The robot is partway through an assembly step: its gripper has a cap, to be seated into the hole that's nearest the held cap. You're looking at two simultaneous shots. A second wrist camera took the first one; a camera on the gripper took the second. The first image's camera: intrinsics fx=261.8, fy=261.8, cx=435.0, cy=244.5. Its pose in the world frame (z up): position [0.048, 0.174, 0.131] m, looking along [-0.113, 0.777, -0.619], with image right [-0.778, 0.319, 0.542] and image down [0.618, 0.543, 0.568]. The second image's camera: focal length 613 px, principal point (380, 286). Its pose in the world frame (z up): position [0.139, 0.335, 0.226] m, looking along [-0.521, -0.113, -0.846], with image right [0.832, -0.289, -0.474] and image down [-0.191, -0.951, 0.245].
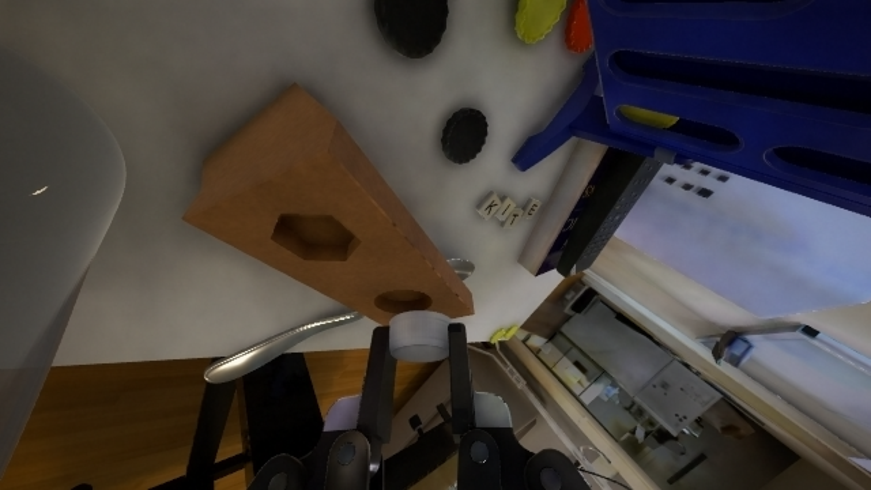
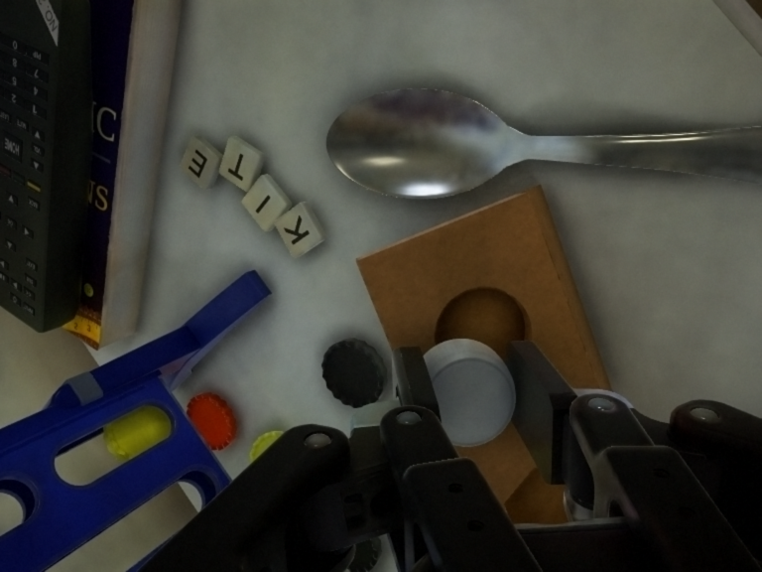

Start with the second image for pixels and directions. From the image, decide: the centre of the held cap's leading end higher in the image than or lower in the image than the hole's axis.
Lower
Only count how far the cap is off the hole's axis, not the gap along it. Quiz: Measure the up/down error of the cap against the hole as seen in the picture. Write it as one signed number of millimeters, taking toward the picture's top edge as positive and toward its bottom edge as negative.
-12 mm
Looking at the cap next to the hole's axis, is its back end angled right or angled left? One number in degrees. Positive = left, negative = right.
-2
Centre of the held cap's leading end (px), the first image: (421, 324)
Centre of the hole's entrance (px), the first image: (403, 302)
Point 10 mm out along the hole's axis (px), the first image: (402, 321)
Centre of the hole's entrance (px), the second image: (483, 335)
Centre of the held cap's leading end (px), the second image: (459, 386)
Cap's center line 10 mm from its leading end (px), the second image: (467, 398)
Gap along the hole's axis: 16 mm
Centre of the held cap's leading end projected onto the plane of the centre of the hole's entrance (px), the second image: (451, 372)
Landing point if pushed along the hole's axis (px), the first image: (420, 292)
